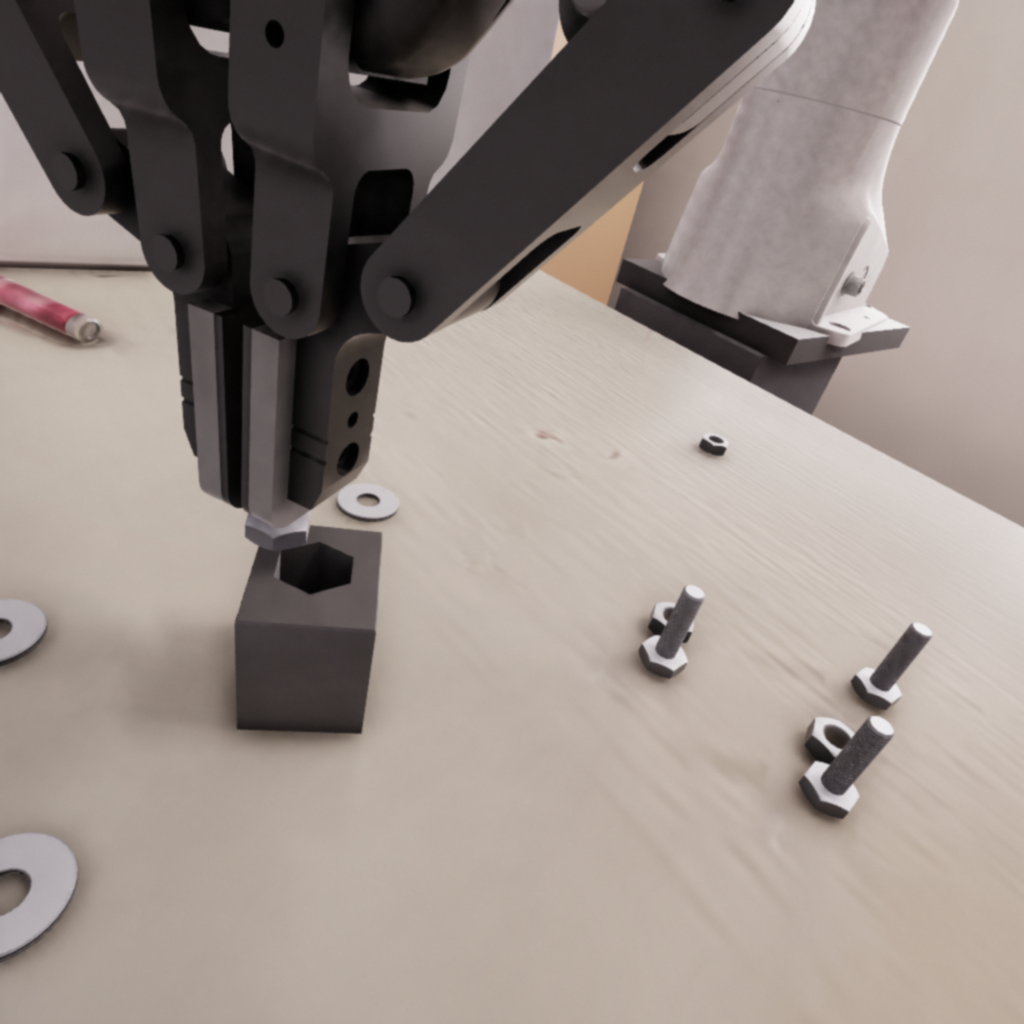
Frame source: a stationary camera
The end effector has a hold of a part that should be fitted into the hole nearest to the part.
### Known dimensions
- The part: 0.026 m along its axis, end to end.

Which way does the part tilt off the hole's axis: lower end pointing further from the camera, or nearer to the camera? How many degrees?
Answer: further, 1°

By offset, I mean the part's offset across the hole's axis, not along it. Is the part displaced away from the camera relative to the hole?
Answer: Yes

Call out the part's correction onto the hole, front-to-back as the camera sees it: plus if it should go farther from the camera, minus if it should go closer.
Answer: -1.9 mm
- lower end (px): (278, 531)
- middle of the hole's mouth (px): (315, 566)
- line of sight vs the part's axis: 51°
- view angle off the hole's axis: 49°
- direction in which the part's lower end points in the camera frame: [-0.22, 0.80, 0.57]
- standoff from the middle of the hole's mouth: 7.5 mm
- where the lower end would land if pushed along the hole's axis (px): (277, 560)
